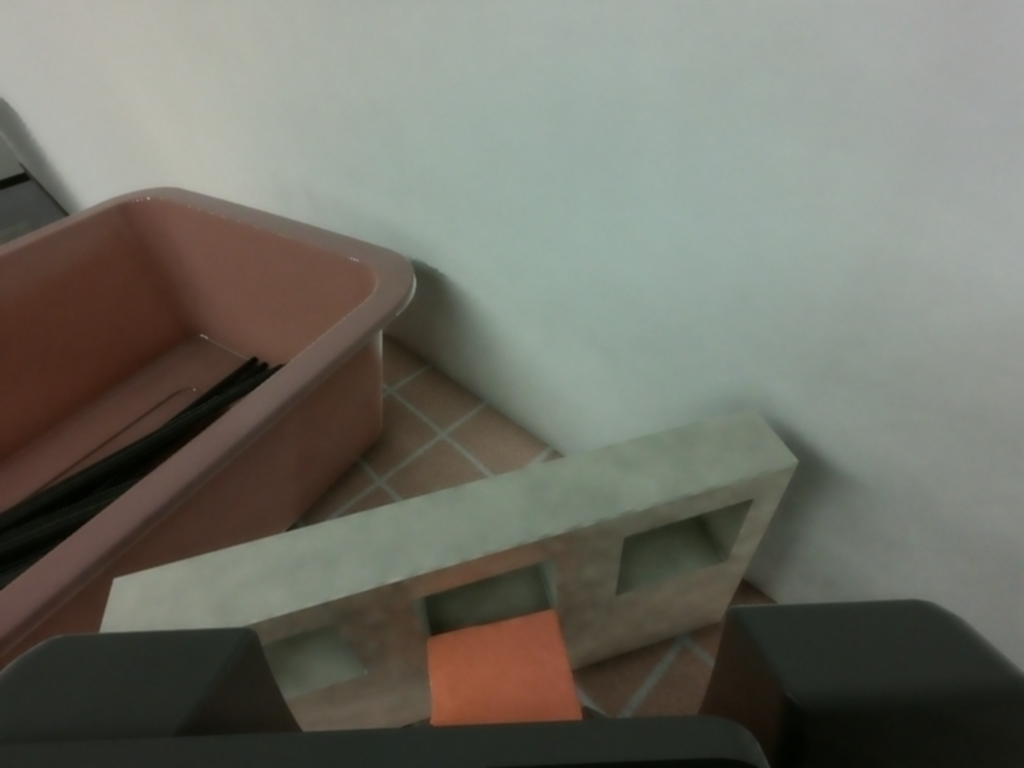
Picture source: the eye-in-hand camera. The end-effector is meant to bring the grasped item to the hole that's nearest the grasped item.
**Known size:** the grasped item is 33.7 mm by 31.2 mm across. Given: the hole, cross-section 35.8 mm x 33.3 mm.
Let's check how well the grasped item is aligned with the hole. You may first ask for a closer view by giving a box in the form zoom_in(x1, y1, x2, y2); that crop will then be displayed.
zoom_in(390, 510, 640, 760)
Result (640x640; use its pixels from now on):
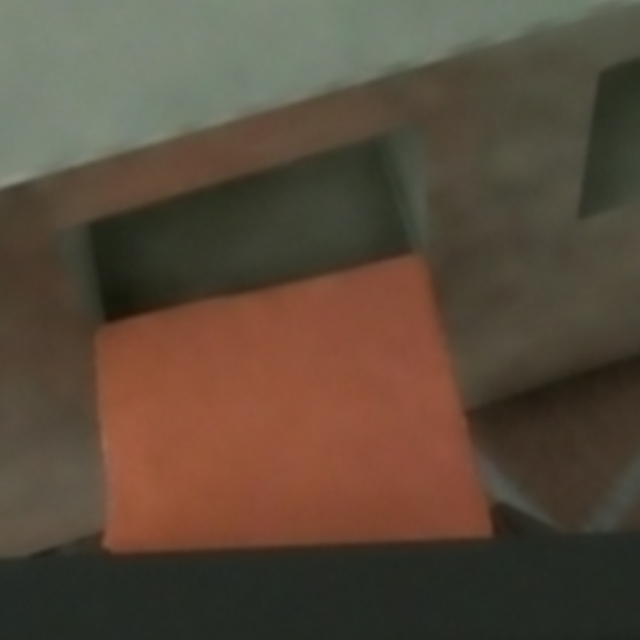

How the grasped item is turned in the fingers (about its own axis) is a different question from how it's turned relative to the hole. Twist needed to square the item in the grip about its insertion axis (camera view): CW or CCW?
CW

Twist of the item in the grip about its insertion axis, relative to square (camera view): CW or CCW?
CCW

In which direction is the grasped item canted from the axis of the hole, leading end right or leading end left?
Right

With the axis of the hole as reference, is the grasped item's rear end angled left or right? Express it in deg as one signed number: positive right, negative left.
-5

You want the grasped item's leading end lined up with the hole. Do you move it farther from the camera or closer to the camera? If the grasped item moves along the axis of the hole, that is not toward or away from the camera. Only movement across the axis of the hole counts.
Closer

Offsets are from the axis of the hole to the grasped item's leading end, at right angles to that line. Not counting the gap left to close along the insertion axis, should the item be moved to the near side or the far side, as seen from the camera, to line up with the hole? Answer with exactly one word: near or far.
near

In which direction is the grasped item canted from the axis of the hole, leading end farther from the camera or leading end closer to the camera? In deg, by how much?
Farther, 8°

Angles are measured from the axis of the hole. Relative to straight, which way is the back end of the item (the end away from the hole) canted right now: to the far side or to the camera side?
Camera side

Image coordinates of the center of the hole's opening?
(257, 251)

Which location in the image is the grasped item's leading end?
(279, 361)

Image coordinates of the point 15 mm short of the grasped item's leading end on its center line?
(302, 509)

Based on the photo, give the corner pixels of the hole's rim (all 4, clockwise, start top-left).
(48, 232), (424, 120), (427, 267), (110, 367)

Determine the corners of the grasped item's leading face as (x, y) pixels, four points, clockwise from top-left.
(92, 320), (423, 246), (442, 396), (151, 464)

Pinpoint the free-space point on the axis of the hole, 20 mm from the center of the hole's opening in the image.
(310, 462)

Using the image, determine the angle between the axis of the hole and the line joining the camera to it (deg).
66°

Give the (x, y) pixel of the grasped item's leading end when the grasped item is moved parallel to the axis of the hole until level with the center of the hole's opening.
(269, 319)

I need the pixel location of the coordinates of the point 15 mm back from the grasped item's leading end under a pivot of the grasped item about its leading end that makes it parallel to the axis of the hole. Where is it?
(318, 513)
